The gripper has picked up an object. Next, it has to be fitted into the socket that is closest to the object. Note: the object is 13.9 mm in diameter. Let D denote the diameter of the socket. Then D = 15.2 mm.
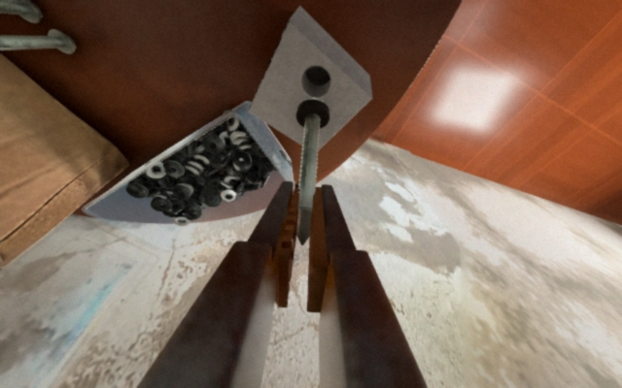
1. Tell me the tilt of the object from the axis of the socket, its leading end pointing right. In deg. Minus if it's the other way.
-7

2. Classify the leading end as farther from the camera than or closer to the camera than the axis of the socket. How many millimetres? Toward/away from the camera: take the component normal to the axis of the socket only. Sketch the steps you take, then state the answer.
Leading end at (313, 105), socket at (316, 82)
Gap along the axis ≈ 27.4 mm
Pushed straight in, it lands at (320, 77)
Its miss has a component of 6.5 px closer to the camera
Scale that way ≈ 2.1 px/mm
Offset = 6.5 / 2.1 = 3.1 mm
=> Closer, 3.1 mm

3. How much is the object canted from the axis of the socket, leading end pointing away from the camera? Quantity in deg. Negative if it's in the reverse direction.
-15

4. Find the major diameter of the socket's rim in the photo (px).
32 px

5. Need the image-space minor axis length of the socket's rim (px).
29 px

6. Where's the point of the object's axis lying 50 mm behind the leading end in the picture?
(304, 223)

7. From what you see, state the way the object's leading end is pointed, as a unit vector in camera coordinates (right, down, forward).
[0.07, -0.94, 0.34]

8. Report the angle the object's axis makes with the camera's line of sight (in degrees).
45°

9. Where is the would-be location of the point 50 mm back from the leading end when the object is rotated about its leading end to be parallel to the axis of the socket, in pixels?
(290, 205)

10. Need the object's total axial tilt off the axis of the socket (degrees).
16°
